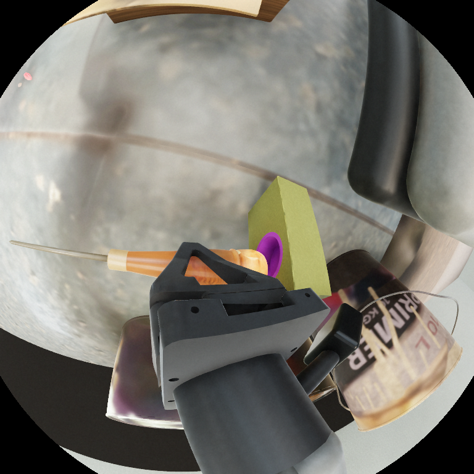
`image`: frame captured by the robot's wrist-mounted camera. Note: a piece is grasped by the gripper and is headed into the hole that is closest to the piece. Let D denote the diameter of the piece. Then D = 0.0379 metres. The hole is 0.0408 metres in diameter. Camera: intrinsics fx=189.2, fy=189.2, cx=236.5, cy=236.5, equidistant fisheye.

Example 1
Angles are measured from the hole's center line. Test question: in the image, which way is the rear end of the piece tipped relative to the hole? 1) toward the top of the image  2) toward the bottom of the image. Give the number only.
2
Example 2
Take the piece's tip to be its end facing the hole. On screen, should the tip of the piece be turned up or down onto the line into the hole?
down
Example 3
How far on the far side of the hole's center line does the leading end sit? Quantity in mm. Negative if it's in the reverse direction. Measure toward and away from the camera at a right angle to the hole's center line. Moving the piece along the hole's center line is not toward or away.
+5.6
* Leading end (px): (259, 271)
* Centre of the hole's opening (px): (266, 258)
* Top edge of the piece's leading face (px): (261, 253)
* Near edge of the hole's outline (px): (279, 259)
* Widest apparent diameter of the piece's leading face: 35 px
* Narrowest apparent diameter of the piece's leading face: 17 px
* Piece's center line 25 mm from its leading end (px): (234, 270)
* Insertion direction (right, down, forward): [0.91, 0.22, 0.34]
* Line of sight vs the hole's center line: 60 degrees
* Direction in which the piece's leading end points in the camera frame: [0.92, 0.11, 0.37]
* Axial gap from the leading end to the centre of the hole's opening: 1.3 mm
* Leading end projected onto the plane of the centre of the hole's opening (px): (260, 271)
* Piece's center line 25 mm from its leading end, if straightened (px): (234, 266)
